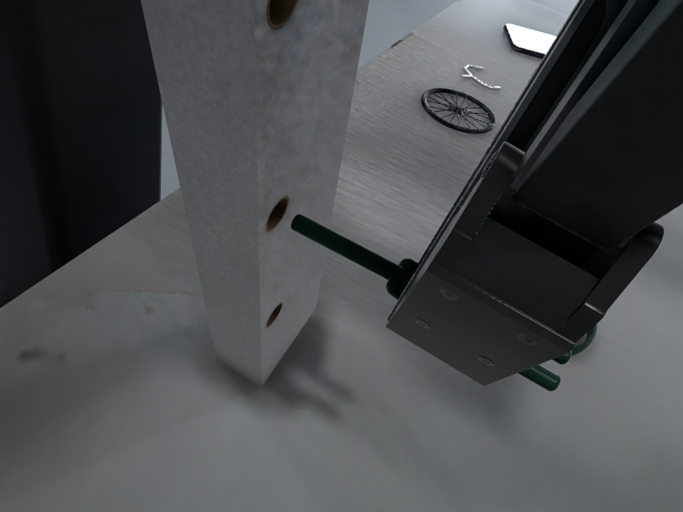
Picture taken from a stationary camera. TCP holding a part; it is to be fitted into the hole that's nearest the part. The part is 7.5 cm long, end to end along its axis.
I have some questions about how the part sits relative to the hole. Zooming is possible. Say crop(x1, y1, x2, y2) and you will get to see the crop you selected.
crop(250, 150, 400, 300)
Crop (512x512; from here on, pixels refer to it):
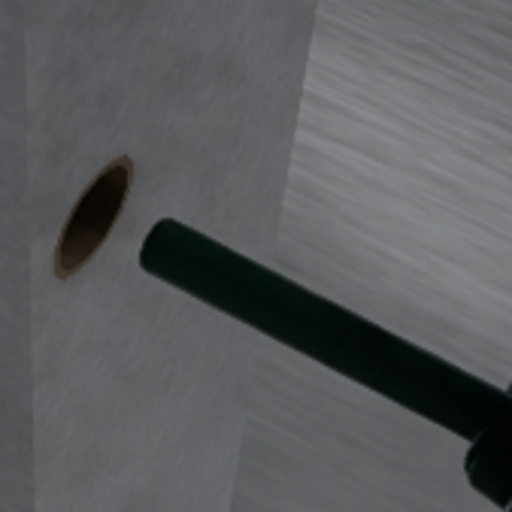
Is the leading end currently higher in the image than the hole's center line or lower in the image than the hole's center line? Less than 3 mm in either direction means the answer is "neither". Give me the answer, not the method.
neither
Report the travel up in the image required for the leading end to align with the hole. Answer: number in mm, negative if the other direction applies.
-0.6
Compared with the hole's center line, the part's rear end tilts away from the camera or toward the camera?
Away
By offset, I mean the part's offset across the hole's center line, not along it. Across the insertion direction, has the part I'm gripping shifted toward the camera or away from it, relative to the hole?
It has shifted toward the camera.
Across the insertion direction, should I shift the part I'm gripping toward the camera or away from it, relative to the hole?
I should shift it away from the camera.
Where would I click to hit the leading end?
[147, 238]
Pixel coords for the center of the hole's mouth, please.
[93, 217]
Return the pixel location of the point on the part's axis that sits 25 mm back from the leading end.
[444, 405]
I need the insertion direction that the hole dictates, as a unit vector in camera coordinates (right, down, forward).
[-0.86, -0.48, 0.18]
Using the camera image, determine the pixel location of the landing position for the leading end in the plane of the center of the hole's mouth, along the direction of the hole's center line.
[83, 203]
